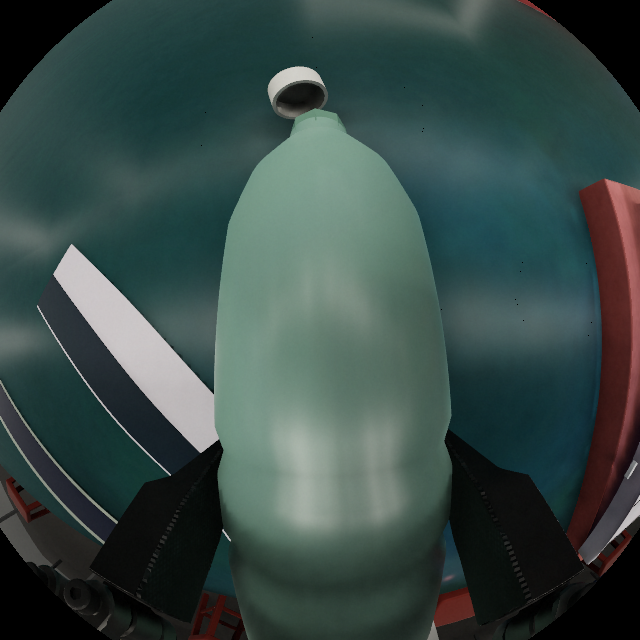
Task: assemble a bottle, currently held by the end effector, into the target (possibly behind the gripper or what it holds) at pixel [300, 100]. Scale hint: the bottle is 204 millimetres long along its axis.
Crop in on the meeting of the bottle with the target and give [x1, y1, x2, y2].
[180, 0, 510, 330]
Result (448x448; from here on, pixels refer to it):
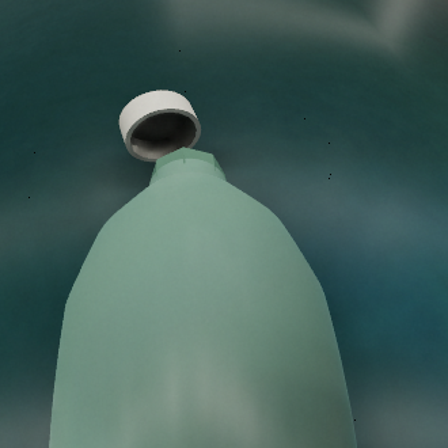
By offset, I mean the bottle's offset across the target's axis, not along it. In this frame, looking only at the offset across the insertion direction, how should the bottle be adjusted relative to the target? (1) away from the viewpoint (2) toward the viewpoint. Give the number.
1
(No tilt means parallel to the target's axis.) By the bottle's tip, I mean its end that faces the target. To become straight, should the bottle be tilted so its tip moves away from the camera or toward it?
It should be tilted so its tip moves toward the camera.
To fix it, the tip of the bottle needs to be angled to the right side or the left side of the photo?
It needs to be angled to the left side.
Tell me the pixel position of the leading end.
x=187, y=177
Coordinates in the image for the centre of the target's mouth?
x=163, y=136
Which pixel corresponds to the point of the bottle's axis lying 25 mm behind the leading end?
x=190, y=221
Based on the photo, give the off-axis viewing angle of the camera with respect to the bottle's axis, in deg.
33°
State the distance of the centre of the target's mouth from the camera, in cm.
15.7 cm
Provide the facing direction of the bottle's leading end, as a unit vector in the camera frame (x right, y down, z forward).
[-0.04, -0.96, 0.28]
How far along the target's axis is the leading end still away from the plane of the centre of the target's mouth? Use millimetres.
32 mm
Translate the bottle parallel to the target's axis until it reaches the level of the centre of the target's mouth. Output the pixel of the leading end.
x=164, y=123
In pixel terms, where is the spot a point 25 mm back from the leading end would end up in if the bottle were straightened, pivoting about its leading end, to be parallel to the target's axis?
x=209, y=234
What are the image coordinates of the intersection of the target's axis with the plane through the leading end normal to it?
x=185, y=190
